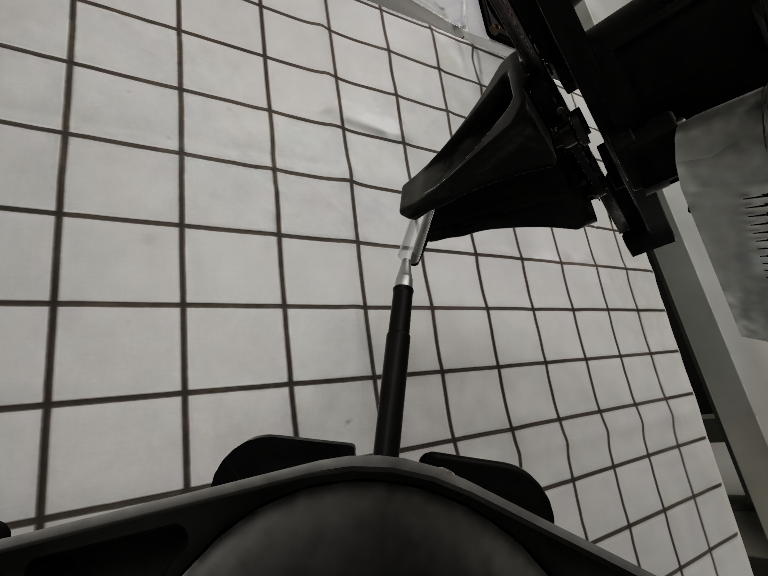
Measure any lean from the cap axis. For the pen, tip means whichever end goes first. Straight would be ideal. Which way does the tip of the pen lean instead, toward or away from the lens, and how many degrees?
Away from the lens, 3°
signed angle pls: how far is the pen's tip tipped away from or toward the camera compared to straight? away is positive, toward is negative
+3°
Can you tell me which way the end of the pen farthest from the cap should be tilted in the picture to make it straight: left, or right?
Left
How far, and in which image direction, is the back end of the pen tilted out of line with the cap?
10° to the right
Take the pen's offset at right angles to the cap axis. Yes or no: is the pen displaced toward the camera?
Yes
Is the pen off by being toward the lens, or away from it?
Toward the lens, 3.4 mm.
